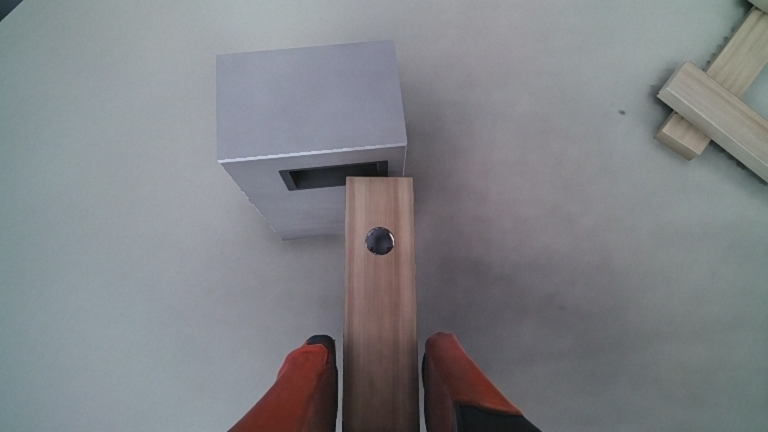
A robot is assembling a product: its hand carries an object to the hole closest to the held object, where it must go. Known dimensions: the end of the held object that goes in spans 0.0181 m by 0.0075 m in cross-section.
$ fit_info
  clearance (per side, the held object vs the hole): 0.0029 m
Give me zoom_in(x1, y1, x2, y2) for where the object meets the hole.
zoom_in(160, 52, 540, 432)
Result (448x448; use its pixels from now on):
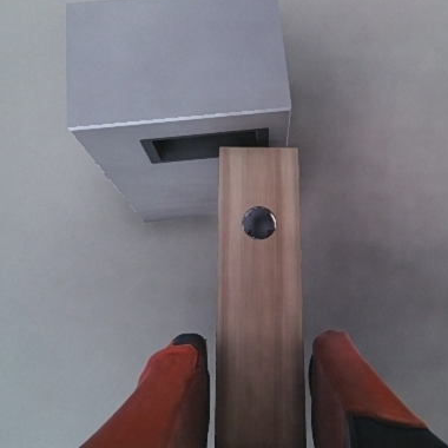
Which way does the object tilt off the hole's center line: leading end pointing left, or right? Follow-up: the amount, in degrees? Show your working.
Leading end at (258, 152)
50 mm back along its center line: (260, 376)
If it were straight, that would be at (282, 374)
The difference has a component of 22.3 px left
At about 4.78 px/mm, that's 22.3 / 4.78 = 4.7 mm
Its tail end leans asin(4.7 / 50) = 5° that way, so its leading end points right
So: 5 degrees right
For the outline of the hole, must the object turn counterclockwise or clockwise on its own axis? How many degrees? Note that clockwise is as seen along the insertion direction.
3 degrees counterclockwise
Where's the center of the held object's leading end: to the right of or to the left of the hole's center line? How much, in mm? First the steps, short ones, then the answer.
Leading end at (258, 152), hole at (207, 146)
Gap along the axis ≈ 2.9 mm
Pushed straight in, it lands at (257, 141)
Its miss has a component of 50.0 px right
Scale that way ≈ 4.25 px/mm
Offset = 50.0 / 4.25 = 11.8 mm
So: 11.8 mm right
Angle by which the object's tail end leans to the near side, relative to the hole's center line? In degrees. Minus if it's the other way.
1
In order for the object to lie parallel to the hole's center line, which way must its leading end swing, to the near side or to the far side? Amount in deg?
1 degree to the near side
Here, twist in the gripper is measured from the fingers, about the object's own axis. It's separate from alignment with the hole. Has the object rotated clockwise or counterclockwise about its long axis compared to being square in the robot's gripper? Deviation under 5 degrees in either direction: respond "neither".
neither
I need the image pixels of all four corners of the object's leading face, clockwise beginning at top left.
(219, 146), (298, 146), (295, 158), (219, 157)
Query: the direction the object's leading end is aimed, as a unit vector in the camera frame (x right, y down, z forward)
[-0.01, -0.95, 0.30]
